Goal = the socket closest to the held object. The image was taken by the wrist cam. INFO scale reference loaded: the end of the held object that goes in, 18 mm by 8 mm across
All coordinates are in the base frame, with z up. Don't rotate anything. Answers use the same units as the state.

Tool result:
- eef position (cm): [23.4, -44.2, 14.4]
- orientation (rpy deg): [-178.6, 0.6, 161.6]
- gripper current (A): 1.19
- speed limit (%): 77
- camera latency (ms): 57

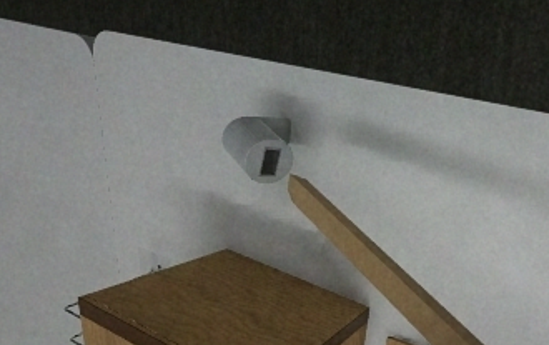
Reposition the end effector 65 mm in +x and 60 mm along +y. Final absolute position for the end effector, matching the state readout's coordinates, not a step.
[29.9, -38.2, 14.4]
